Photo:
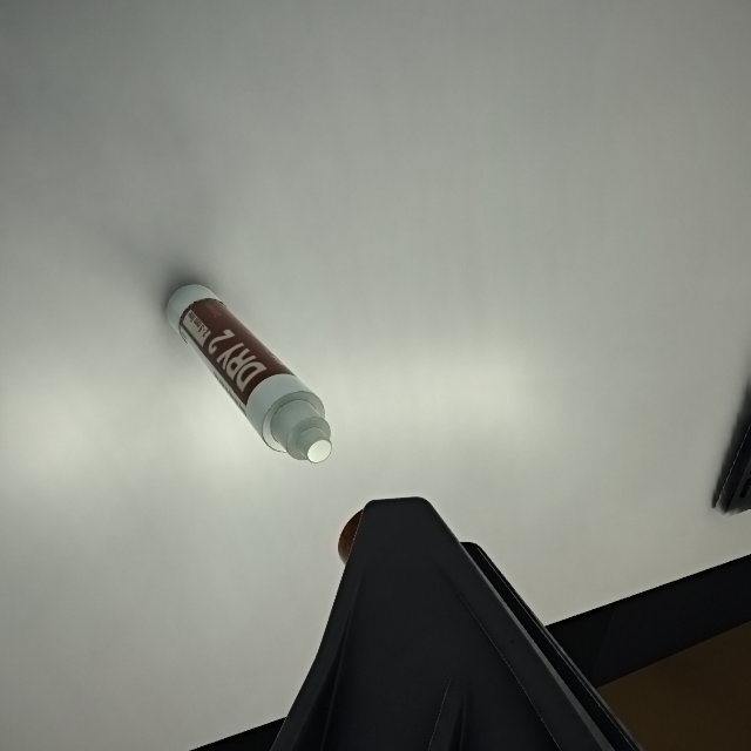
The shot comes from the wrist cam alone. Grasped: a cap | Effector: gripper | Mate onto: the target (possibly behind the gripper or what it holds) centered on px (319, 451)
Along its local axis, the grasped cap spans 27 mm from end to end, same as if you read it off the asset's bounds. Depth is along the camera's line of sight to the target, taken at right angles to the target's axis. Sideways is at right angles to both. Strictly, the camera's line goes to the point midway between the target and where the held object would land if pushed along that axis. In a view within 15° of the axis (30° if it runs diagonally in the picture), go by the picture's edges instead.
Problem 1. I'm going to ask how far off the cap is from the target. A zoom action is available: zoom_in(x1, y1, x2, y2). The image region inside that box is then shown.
zoom_in(230, 410, 440, 620)
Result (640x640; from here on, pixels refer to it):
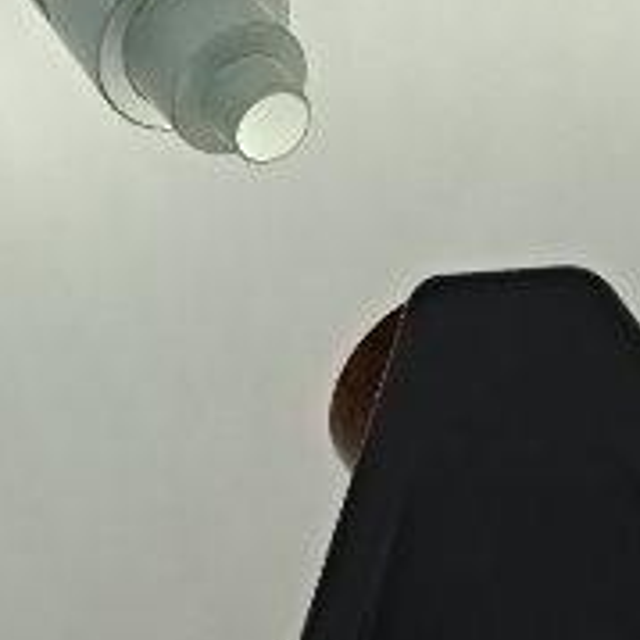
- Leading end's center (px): (431, 383)
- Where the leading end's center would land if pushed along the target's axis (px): (214, 134)
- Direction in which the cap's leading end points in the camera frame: [-0.49, -0.40, 0.77]

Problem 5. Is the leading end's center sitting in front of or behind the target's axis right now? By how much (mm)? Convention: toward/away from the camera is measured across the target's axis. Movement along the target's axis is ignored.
3 mm in front
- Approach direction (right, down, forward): [-0.50, -0.40, 0.77]
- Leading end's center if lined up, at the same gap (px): (496, 371)
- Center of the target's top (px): (272, 127)
